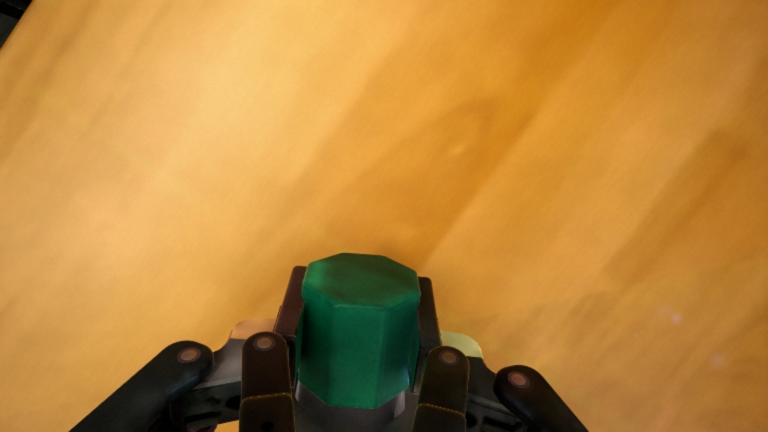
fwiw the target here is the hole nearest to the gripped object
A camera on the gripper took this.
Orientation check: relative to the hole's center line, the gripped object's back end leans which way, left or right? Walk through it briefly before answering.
Leading end at [354, 371]
30 mm back along its center line: [360, 296]
If it were straight, that would be at [365, 309]
The difference has a component of 6.9 px left
At about 3.05 px/mm, that's 6.9 / 3.05 = 2.3 mm
Its back end leans asin(2.3 / 30) = 4° that way, so its leading end points right
Answer: Left

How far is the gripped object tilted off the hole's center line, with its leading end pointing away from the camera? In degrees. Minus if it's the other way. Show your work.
Leading end at [354, 371]
30 mm back along its center line: [360, 296]
If it were straight, that would be at [365, 309]
The difference has a component of 13.2 px away from the camera
At about 2.08 px/mm, that's 13.2 / 2.08 = 6.3 mm
Its back end leans asin(6.3 / 30) = 12° that way, so its leading end points towards the camera
Answer: -12

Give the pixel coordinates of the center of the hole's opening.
[351, 385]

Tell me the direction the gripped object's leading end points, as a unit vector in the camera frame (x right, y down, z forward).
[-0.09, 0.94, 0.34]

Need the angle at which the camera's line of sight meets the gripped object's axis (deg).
53°

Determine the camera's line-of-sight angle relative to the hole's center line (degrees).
39°

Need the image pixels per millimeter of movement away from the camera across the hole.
2.3

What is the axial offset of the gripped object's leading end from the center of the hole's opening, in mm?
7.1 mm

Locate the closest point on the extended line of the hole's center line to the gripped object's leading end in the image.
[354, 371]

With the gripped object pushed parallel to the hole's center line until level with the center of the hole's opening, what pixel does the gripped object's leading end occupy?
[351, 384]

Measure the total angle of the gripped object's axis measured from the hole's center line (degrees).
13°
